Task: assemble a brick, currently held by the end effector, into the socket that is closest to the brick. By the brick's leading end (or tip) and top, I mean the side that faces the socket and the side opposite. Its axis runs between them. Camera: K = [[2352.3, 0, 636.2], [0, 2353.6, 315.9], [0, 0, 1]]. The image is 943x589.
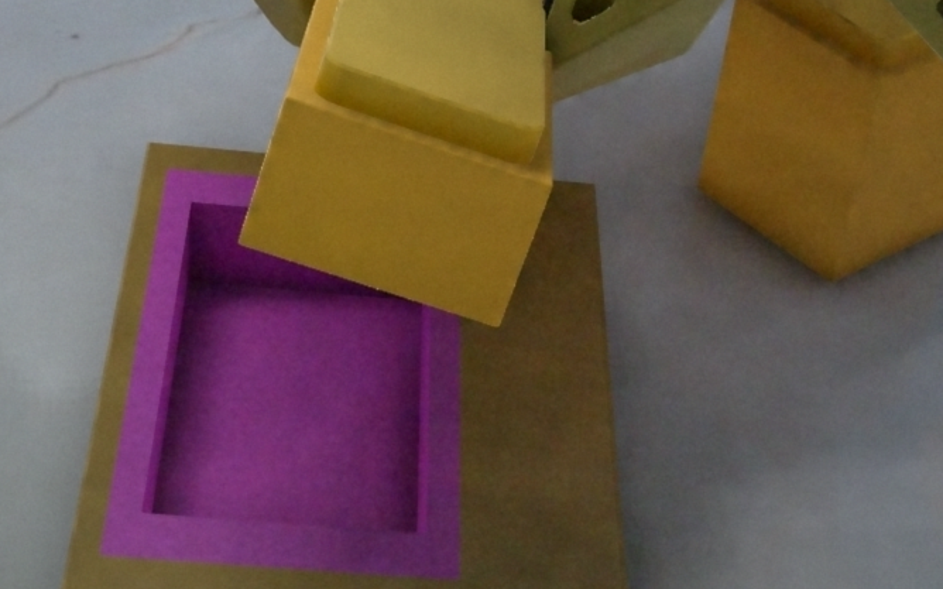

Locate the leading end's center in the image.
[386, 188]
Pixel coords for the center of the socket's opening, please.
[299, 354]
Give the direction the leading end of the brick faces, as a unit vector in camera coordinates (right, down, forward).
[-0.35, 0.86, 0.37]
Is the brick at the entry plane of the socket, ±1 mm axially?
no
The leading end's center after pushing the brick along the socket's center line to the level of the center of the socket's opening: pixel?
[369, 348]
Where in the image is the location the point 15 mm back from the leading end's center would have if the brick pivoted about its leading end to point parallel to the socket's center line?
[397, 89]
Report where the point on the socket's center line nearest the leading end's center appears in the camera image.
[313, 193]
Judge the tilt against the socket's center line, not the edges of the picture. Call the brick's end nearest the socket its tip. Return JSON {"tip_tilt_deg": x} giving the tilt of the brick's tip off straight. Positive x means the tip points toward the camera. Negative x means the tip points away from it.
{"tip_tilt_deg": 12}
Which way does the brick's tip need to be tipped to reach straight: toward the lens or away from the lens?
Away from the lens, by 12°.
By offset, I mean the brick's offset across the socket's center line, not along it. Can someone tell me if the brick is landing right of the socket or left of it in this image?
It's landing right of it.
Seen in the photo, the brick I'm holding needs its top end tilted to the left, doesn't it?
Yes
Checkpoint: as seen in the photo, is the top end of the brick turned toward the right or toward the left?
right
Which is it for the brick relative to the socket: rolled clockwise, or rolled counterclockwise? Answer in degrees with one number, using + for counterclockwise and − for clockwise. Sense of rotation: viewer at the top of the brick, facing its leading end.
-5
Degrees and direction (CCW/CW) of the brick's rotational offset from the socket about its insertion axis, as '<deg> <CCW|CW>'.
5 CW
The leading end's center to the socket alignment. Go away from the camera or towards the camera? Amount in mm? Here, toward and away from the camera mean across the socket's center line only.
2.8 mm towards
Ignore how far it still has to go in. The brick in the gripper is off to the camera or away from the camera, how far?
Away from the camera, 2.8 mm.
